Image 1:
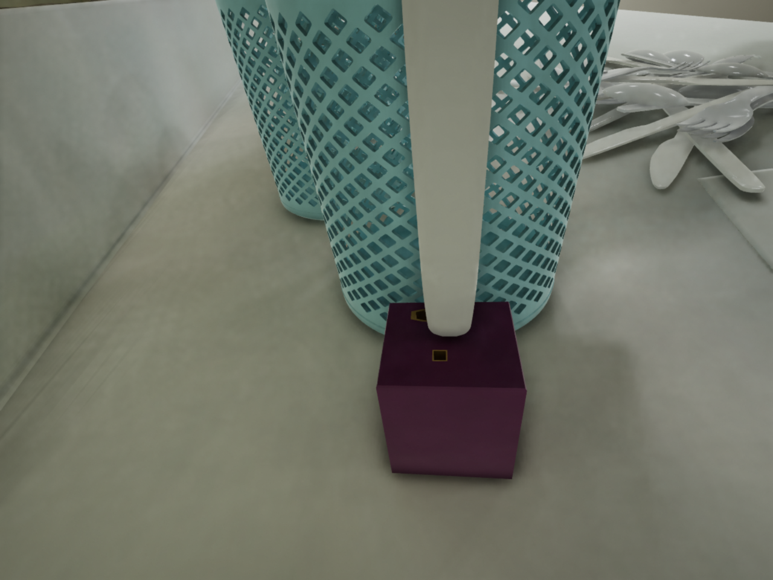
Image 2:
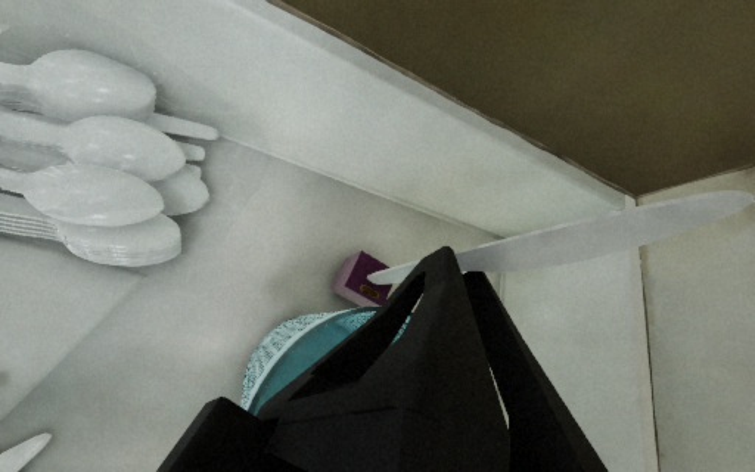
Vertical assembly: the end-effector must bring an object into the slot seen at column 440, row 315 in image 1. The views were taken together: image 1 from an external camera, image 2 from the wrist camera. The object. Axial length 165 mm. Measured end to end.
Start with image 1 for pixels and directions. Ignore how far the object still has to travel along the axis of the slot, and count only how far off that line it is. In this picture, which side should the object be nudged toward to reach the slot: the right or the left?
It should be nudged toward the left.
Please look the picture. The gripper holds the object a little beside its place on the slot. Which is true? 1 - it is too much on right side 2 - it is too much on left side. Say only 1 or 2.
1
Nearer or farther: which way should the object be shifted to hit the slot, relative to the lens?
Farther
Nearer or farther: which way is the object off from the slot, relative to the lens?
Nearer
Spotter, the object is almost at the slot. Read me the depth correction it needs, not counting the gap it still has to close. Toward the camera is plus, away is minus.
-7.0 mm
